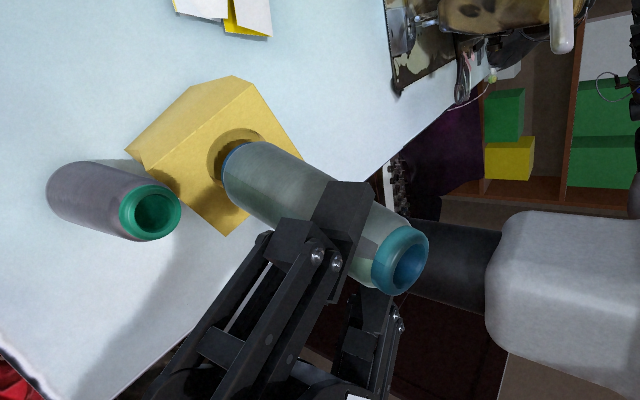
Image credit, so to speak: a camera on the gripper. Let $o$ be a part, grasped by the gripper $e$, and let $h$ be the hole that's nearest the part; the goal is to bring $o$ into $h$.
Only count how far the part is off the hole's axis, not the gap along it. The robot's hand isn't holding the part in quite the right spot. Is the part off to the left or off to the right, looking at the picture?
It's off to the left.
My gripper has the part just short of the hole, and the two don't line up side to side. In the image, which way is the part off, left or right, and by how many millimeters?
Left, 2.6 mm
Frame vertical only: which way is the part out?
Toward the top
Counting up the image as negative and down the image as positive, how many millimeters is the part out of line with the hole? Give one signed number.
-2.6 mm
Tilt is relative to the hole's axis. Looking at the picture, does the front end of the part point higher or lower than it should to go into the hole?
lower
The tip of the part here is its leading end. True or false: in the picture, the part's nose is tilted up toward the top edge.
False
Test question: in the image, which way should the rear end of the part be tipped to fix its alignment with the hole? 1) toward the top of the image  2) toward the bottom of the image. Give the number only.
2
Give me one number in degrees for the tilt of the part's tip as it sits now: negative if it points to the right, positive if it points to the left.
+6°
